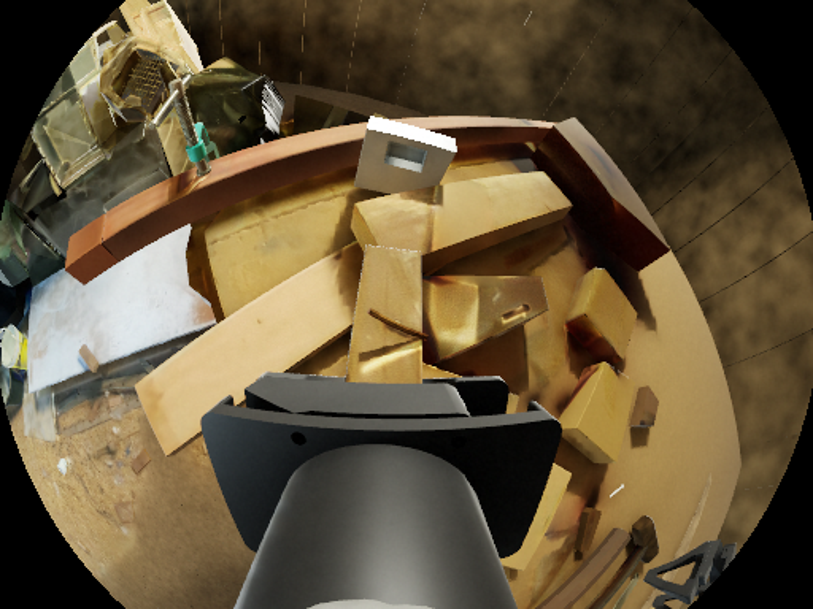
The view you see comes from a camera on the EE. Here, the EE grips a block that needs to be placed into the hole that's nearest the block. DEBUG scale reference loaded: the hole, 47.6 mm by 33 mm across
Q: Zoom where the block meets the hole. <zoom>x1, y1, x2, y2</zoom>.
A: <zoom>140, 110, 570, 540</zoom>
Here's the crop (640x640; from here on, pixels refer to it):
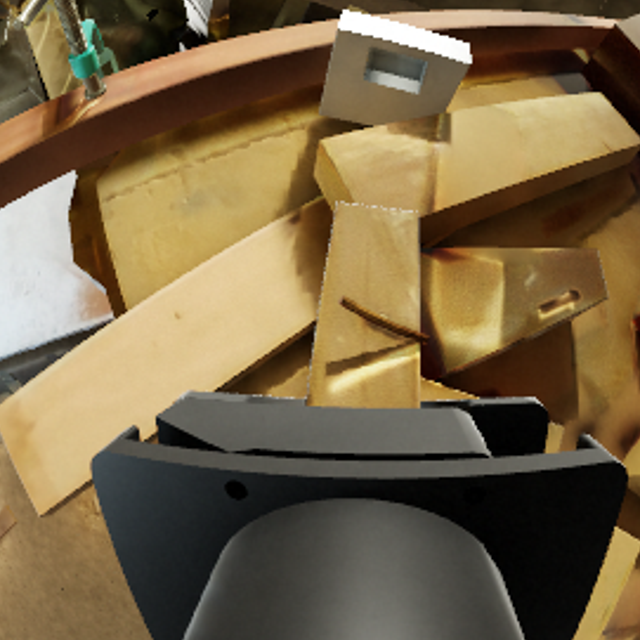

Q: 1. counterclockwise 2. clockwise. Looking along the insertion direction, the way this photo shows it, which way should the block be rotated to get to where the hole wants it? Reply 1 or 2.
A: 2

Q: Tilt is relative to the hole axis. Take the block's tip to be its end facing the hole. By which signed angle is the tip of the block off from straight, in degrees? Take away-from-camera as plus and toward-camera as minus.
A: +13°

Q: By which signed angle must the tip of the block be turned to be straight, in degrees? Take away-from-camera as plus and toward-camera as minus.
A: -13°

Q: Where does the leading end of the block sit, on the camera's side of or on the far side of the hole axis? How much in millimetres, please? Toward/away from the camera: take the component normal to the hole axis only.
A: Unclear from this view: somewhere between 8 mm to the camera's side and 3 mm to the far side. A closer look or another angle would help.

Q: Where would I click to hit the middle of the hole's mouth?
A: (395,70)

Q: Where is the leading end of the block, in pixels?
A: (377,226)

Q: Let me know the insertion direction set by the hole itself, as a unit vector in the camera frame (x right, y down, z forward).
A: [0.07, -0.91, 0.40]

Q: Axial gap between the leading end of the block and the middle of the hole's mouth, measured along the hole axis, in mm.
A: Hard to tell from this far: about 130 to 164 mm. A closer look would help.

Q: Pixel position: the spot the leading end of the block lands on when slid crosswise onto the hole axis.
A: (377,226)

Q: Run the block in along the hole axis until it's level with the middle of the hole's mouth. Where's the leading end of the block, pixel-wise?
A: (395,70)
